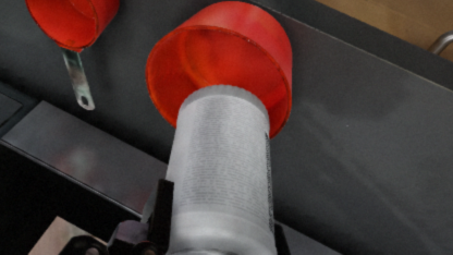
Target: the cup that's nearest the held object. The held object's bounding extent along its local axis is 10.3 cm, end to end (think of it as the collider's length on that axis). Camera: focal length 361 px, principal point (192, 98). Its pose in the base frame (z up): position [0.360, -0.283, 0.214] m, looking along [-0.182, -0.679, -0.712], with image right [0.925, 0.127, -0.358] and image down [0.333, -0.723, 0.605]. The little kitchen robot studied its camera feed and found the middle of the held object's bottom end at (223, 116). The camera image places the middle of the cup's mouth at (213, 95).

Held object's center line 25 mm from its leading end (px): (220, 148)
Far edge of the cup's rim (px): (193, 138)
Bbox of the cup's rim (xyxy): [148, 29, 287, 148]
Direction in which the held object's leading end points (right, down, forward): [0.12, -0.64, 0.76]
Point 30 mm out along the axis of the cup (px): (196, 128)
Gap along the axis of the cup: 9.7 mm
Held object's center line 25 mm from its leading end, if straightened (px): (209, 146)
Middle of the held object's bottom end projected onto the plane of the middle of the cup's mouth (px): (228, 106)
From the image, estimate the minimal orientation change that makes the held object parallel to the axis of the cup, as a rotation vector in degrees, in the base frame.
[2, -14, 0]
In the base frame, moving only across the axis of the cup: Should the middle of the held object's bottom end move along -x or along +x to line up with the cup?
-x
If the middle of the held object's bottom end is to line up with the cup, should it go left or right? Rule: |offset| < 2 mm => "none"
Left
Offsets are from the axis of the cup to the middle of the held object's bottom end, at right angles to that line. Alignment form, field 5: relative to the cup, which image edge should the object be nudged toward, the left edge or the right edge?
Left edge
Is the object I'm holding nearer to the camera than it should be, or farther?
It's farther than it should be.
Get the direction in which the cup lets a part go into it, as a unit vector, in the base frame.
[0.00, 0.00, -1.00]
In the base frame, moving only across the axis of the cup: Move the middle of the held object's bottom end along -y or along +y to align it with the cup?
+y
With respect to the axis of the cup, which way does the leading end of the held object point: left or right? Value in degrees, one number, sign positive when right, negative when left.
-13
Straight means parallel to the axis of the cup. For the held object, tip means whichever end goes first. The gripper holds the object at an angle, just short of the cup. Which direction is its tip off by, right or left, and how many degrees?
Left, 13 degrees
